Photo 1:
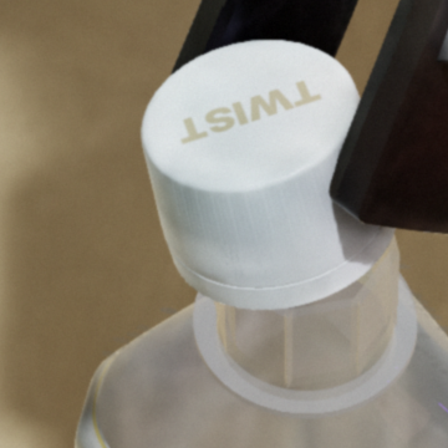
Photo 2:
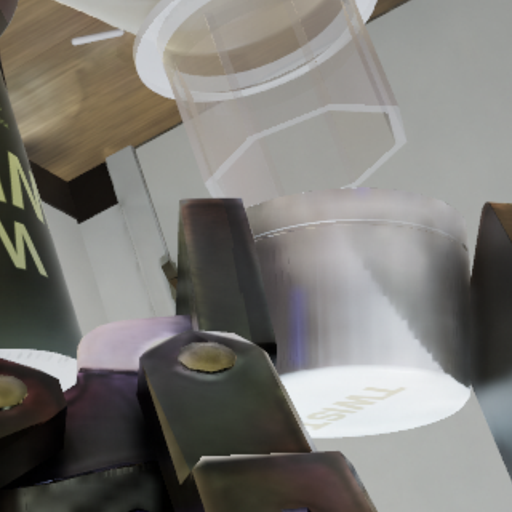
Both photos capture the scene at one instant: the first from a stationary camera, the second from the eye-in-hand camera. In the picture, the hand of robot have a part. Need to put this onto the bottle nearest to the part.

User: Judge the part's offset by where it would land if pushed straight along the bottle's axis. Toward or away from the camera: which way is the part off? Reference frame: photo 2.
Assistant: Away from the camera

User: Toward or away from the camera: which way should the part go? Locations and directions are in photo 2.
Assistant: Toward the camera

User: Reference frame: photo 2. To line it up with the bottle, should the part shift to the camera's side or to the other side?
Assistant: the camera's side

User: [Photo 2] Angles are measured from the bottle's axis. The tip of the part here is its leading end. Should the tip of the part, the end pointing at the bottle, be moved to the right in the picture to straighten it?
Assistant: No

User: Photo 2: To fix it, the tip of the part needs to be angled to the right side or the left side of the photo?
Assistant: It needs to be angled to the left side.
